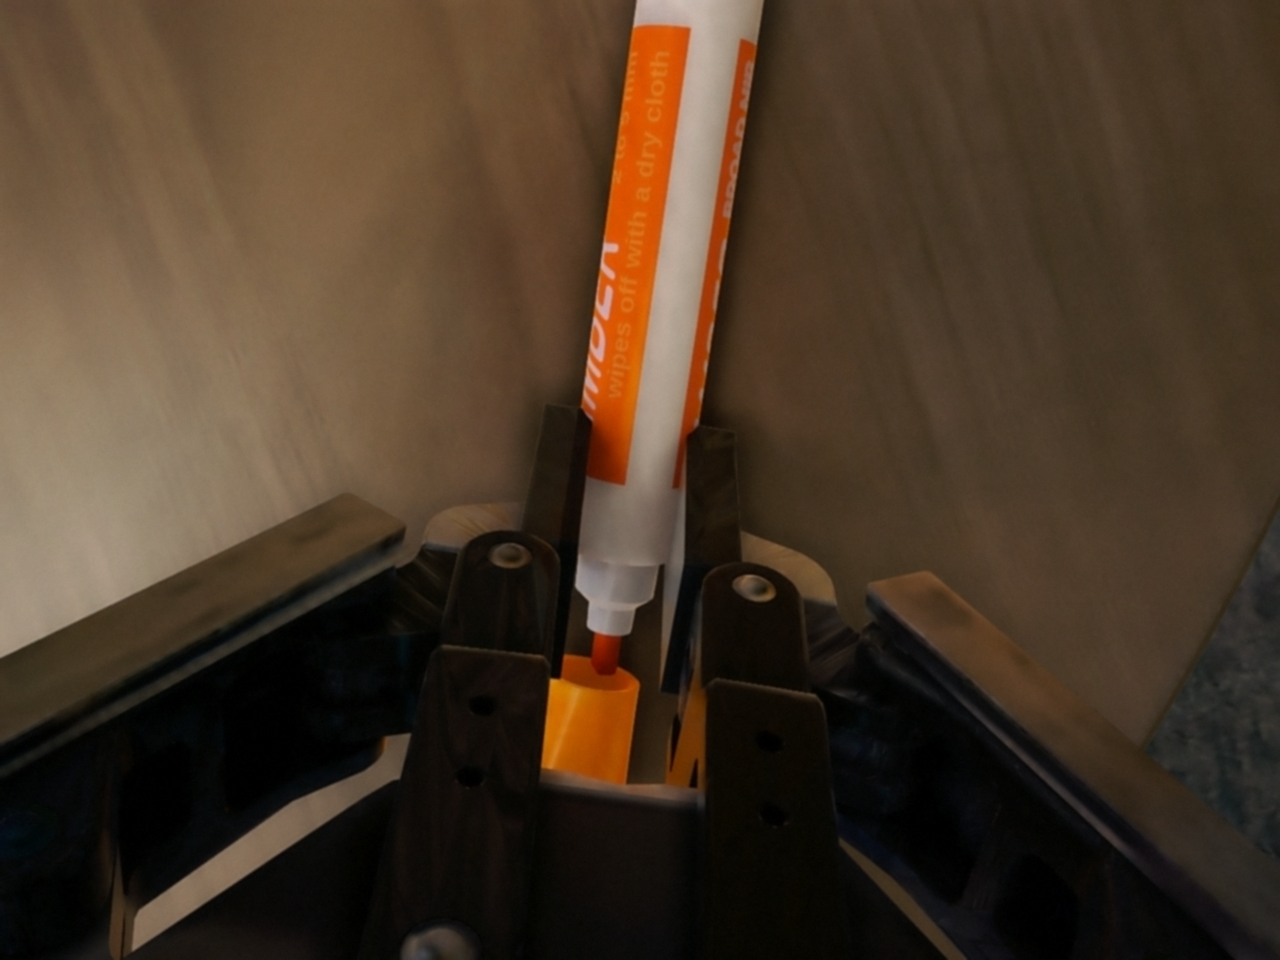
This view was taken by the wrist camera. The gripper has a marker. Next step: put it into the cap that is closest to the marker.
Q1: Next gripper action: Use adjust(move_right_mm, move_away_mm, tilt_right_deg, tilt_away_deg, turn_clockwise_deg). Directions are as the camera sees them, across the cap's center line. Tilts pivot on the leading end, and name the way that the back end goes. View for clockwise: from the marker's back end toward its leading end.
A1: adjust(-1.8, -0.6, 5, 3, 0)
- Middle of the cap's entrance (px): (590, 673)
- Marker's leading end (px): (602, 671)
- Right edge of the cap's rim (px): (631, 682)
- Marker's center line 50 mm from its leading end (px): (649, 349)
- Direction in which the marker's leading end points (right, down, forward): [-0.14, 0.97, 0.19]

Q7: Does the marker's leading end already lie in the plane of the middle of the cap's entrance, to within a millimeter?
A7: Yes
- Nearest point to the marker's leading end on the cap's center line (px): (591, 669)
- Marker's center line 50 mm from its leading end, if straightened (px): (679, 354)
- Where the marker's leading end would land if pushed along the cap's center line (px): (601, 674)
